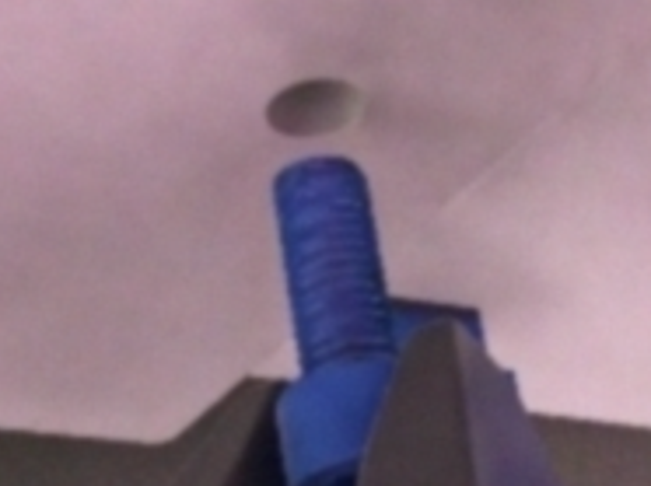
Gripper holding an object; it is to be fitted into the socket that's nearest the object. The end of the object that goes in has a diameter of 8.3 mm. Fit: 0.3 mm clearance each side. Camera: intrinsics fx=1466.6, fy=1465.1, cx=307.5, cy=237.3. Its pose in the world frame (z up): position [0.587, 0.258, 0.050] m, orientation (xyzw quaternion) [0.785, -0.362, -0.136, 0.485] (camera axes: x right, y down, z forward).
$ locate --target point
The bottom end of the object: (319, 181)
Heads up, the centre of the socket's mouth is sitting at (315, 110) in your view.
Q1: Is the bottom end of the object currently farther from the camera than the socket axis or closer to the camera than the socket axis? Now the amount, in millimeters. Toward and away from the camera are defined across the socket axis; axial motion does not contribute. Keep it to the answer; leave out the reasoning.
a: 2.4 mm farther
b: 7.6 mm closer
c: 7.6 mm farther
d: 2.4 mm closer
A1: d
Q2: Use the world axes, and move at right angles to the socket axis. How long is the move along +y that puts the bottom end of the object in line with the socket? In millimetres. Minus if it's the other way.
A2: -2.3
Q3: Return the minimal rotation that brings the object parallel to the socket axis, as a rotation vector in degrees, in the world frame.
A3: [0, -1, 0]
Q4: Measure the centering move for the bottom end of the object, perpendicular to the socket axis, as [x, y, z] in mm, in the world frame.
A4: [-0.9, -2.3, 0.0]
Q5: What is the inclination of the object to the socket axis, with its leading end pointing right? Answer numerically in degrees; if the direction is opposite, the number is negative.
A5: -1
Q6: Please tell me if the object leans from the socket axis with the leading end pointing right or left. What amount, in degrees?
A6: 1° left
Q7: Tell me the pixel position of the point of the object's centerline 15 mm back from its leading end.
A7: (346, 333)
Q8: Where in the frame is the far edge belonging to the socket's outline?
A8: (320, 137)
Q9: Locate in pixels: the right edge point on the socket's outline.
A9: (364, 101)
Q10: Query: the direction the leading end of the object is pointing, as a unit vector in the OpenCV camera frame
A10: [-0.15, -0.85, 0.50]
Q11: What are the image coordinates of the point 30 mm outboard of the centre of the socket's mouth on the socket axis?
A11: (367, 410)
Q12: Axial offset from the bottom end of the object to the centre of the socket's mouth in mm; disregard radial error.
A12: 9.1 mm
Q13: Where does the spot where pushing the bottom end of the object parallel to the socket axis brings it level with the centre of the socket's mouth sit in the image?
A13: (305, 96)
